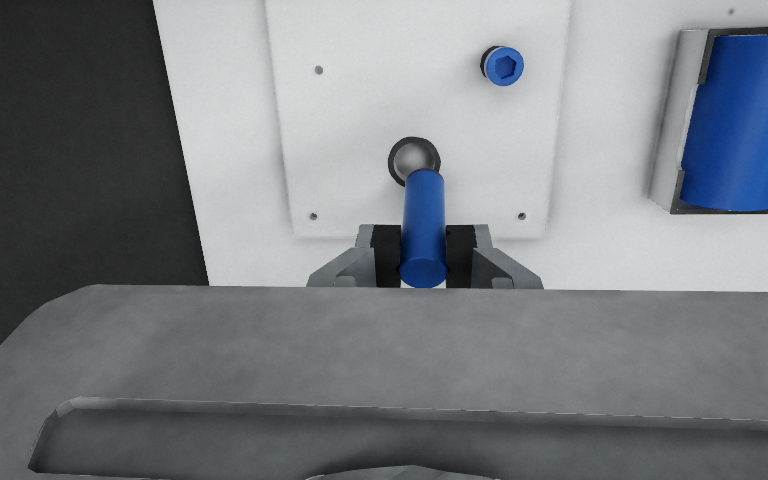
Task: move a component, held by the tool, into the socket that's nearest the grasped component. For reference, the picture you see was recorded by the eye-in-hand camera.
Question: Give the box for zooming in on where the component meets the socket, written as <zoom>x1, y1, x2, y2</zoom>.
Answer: <zoom>310, 110, 520, 320</zoom>
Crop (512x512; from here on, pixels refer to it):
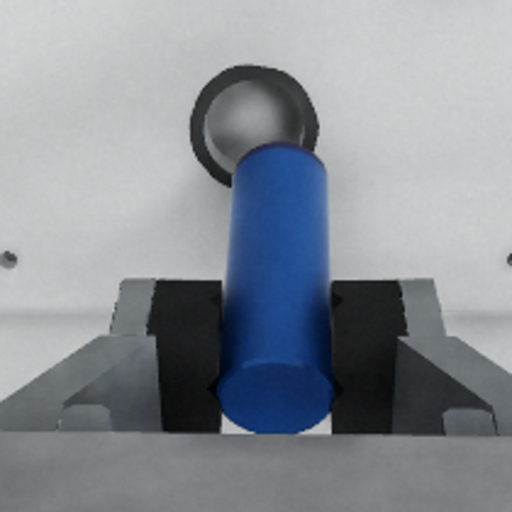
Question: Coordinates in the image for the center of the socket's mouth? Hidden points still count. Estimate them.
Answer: (254, 130)
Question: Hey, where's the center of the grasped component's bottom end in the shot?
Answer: (280, 179)
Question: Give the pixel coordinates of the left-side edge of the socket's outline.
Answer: (203, 129)
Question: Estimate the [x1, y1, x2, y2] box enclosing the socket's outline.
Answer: [203, 79, 304, 178]
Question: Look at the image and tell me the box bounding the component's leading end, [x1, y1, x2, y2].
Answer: [232, 139, 328, 217]
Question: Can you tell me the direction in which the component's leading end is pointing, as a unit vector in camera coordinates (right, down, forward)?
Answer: [0.08, -0.68, 0.73]
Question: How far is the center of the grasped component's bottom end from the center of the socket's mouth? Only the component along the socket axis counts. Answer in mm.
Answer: Hard to tell when looking along the axis: about 0 to 13 mm. A side view would help.
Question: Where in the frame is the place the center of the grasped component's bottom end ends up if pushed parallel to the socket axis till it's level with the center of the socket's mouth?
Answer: (280, 171)
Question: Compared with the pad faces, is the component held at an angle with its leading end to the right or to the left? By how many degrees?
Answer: 0.4° right
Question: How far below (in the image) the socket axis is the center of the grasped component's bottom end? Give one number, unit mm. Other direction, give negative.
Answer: 7.1
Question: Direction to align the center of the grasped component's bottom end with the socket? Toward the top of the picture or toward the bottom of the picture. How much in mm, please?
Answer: 7.1 mm up
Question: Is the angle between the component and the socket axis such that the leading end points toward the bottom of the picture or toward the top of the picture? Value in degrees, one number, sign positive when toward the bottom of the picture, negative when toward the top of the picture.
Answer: -20.2
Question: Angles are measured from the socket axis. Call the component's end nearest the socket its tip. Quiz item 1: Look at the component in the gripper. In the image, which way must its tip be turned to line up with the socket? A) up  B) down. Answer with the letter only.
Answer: B
